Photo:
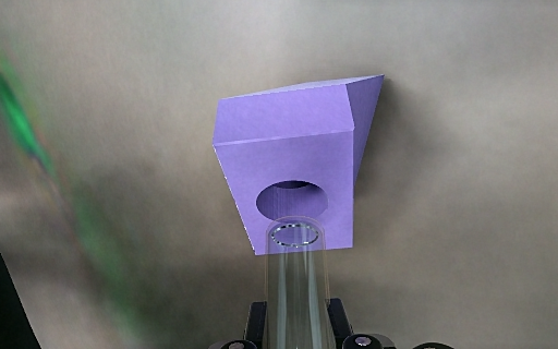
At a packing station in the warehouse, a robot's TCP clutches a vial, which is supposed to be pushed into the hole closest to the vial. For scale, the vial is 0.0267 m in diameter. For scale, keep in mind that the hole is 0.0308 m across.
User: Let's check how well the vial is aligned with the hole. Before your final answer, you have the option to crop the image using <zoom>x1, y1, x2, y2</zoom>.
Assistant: <zoom>120, 79, 390, 349</zoom>
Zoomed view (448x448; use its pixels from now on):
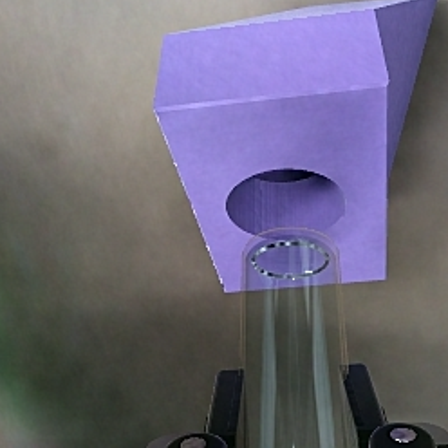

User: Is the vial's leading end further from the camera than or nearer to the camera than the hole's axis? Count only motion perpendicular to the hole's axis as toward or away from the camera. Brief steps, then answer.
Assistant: Leading end at x=290, y=247, hole at x=285, y=206
Gap along the axis ≈ 1.2 mm
Pushed straight in, it lands at x=289, y=244
Its miss has a component of 37.2 px further from the camera
Scale that way ≈ 2.11 px/mm
Offset = 37.2 / 2.11 = 17.6 mm
=> further

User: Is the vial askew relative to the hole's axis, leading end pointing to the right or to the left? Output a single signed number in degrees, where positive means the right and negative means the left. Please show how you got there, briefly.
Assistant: Leading end at x=290, y=247
30 mm back along its center line: x=293, y=355
If it were straight, that would be at x=295, y=351
The difference has a component of 2.0 px to the left
At about 4.04 px/mm, that's 2.0 / 4.04 = 0.5 mm
Its rear end leans asin(0.5 / 30) = 1° that way, so its leading end points to the right
=> 1

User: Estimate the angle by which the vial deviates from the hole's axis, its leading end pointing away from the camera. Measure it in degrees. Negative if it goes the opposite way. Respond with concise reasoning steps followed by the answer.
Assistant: Leading end at x=290, y=247
30 mm back along its center line: x=293, y=355
If it were straight, that would be at x=295, y=351
The difference has a component of 3.9 px further from the camera
At about 1.65 px/mm, that's 3.9 / 1.65 = 2.4 mm
Its rear end leans asin(2.4 / 30) = 5° that way, so its leading end points nearer to the camera
=> -5

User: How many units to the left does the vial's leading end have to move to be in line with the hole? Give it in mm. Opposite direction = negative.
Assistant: 0.7

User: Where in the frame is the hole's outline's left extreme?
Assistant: x=226, y=209

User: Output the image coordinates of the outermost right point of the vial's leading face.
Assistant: x=336, y=246

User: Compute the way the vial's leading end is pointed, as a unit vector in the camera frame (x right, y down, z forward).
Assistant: [0.00, -0.81, 0.58]

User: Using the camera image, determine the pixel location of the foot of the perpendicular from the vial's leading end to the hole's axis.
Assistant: x=285, y=210
